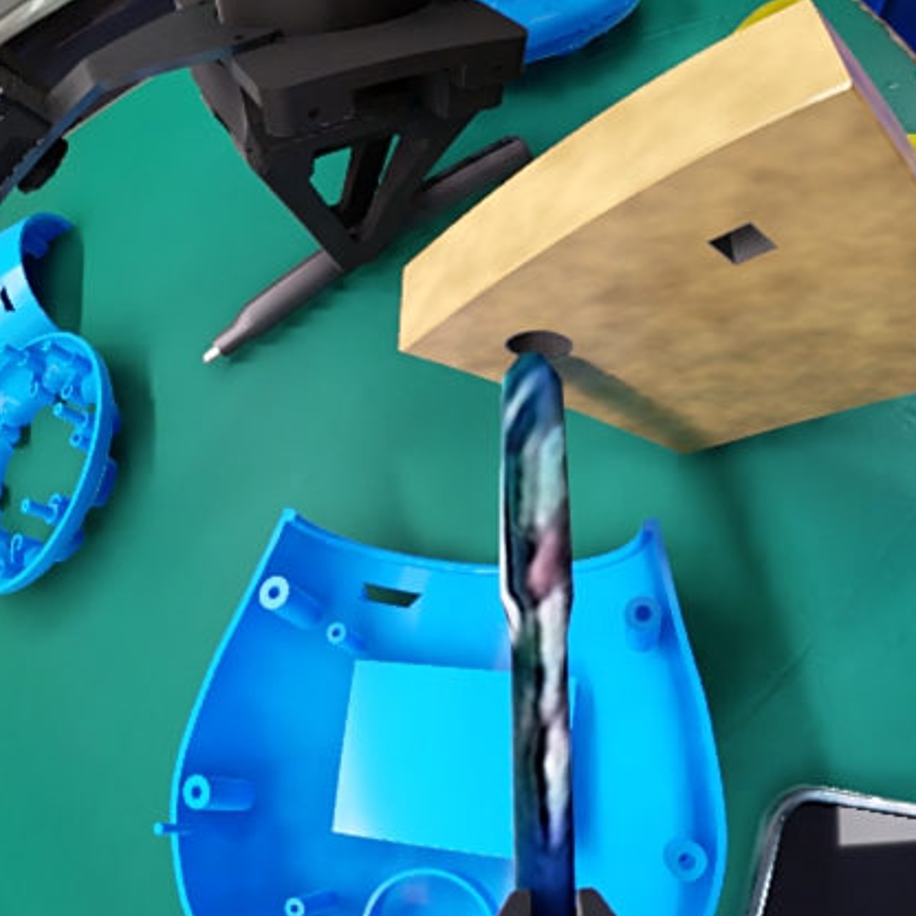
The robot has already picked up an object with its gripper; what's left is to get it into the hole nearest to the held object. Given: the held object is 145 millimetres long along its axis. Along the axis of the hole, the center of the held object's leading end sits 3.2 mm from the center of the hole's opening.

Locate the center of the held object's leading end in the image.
(531, 357)
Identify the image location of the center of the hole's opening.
(539, 345)
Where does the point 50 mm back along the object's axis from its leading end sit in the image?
(537, 593)
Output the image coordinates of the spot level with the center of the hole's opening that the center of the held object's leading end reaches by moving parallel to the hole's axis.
(531, 344)
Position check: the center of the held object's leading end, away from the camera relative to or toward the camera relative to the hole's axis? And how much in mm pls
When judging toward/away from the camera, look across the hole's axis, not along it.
Toward, 0.4 mm
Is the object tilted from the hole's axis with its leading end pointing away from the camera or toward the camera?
Away
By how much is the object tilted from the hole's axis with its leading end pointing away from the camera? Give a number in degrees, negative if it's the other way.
6
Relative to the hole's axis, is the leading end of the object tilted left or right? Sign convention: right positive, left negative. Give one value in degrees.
0
